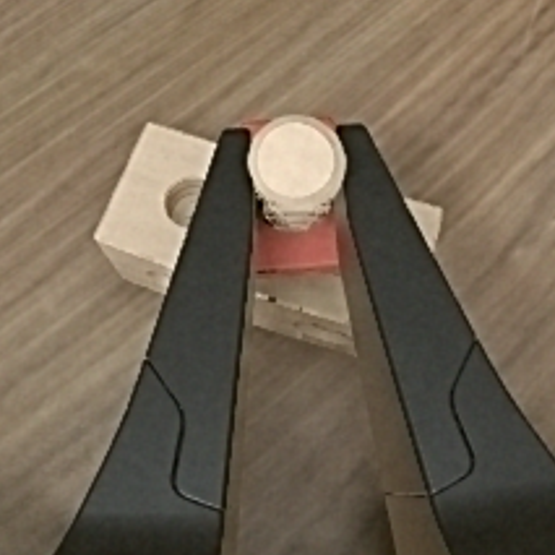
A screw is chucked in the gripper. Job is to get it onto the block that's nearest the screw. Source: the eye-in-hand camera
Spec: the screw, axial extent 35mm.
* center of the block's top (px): (268, 226)
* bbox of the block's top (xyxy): [90, 118, 446, 341]
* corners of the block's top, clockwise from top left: (146, 118), (446, 206), (409, 341), (90, 237)
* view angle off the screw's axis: 10 deg
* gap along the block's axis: 12.8 mm
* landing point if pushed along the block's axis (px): (291, 231)
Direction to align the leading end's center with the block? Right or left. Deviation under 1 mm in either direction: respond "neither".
left
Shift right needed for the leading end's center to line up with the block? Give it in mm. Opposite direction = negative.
-4.0
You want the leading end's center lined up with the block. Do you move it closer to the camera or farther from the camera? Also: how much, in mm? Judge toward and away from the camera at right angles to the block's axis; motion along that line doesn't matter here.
1.4 mm farther
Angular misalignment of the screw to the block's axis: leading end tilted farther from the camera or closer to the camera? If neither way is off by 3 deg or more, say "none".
farther
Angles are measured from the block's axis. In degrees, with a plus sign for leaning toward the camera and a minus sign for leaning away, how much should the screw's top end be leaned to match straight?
-12°
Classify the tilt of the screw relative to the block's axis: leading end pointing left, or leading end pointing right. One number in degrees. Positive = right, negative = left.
-2
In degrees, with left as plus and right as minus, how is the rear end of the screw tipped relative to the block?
-2°
